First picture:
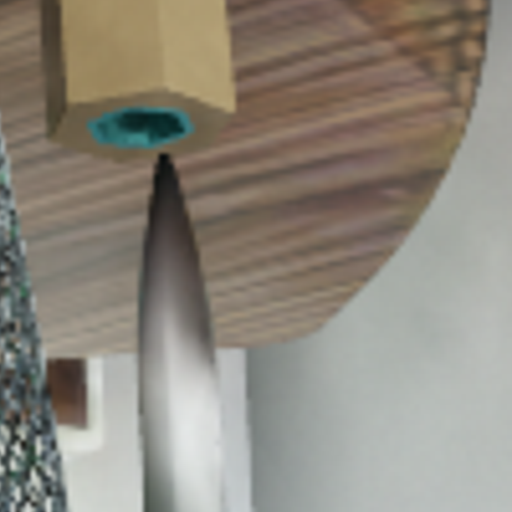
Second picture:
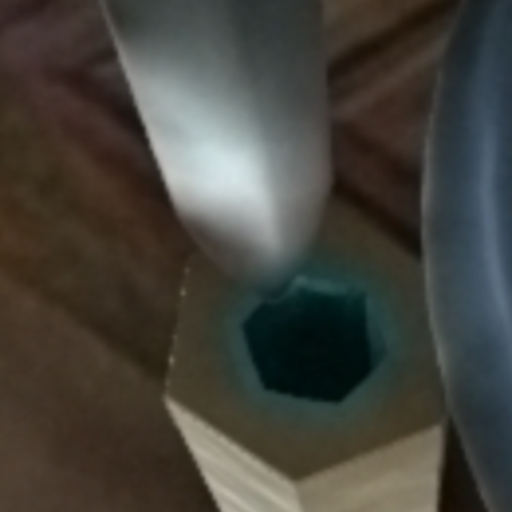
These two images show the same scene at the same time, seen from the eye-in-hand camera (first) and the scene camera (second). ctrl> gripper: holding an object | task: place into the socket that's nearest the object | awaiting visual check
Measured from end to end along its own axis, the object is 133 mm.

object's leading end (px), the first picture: x=164, y=156
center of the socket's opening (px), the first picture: x=140, y=127
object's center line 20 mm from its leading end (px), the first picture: x=175, y=327
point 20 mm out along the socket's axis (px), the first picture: x=154, y=305
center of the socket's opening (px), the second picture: x=315, y=339
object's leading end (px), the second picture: x=271, y=290
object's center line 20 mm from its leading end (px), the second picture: x=249, y=187
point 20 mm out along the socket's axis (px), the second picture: x=294, y=217
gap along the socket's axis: 2.2 mm
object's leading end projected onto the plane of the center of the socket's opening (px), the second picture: x=274, y=302
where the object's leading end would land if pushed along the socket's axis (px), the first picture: x=162, y=137
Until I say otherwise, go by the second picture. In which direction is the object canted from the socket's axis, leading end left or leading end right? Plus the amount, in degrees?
0 degrees
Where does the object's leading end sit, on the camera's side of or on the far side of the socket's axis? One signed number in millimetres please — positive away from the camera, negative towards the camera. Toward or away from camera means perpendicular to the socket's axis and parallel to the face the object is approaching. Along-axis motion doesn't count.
3.1
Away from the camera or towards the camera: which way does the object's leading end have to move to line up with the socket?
towards
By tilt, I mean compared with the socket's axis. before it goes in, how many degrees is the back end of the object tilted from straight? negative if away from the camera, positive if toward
+6°
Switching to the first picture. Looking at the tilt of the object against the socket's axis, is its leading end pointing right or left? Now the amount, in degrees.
1 degree right
